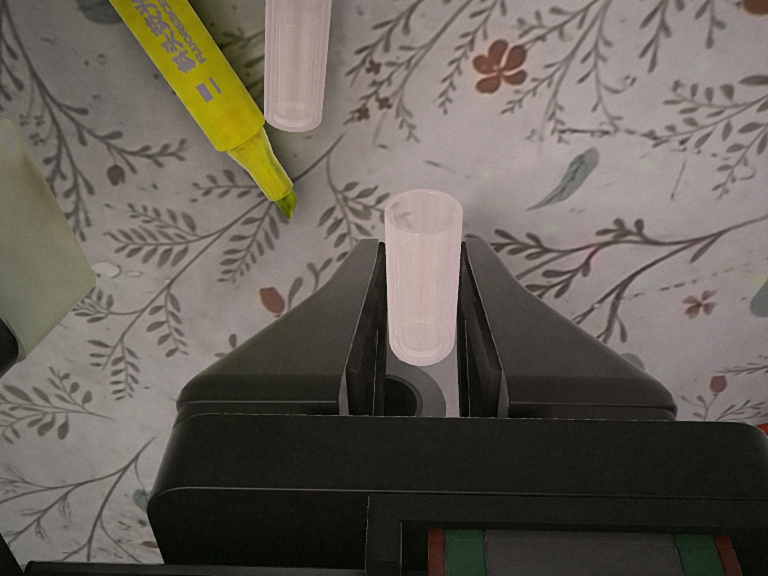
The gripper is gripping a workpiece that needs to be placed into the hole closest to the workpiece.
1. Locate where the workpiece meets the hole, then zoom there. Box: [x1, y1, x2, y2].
[220, 140, 600, 520]
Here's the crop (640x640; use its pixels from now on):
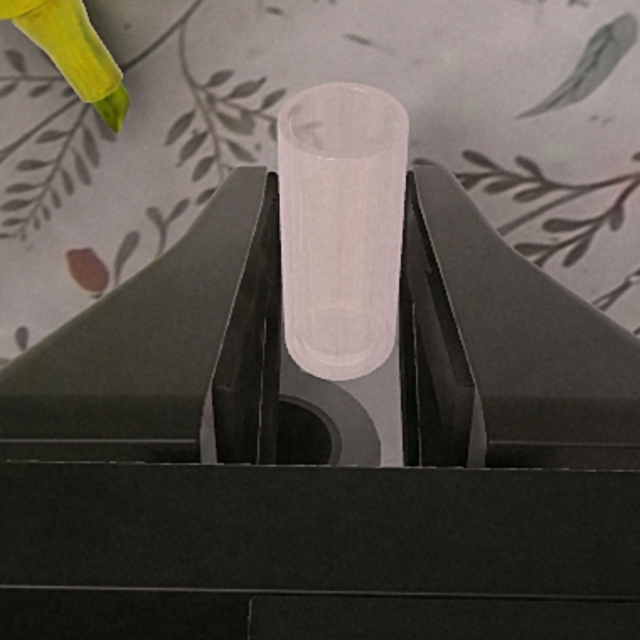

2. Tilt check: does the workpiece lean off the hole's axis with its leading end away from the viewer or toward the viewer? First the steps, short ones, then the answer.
If it were straight, the workpiece would be seen about 47° from end-on
It's seen about 44° from end-on
Its rear end leans 47 - 44 = 3° toward the viewer, so its leading end points away from the viewer
Answer: away

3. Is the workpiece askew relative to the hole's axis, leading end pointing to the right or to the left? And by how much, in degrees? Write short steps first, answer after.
Leading end at (339, 340)
30 mm back along its center line: (342, 163)
If it were straight, that would be at (341, 155)
The difference has a component of 0.2 px to the right
At about 8.43 px/mm, that's 0.2 / 8.43 = 0.0 mm
Its rear end leans asin(0.0 / 30) = 0° that way
Answer: 0°
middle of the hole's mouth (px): (266, 445)
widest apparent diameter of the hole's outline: 129 px
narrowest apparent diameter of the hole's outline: 96 px
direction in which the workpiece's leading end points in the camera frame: [0.02, 0.75, 0.67]
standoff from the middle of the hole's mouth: 20.9 mm
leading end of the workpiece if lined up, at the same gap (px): (262, 338)
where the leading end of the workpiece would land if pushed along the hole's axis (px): (338, 447)
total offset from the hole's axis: 10.3 mm
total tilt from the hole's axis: 3°
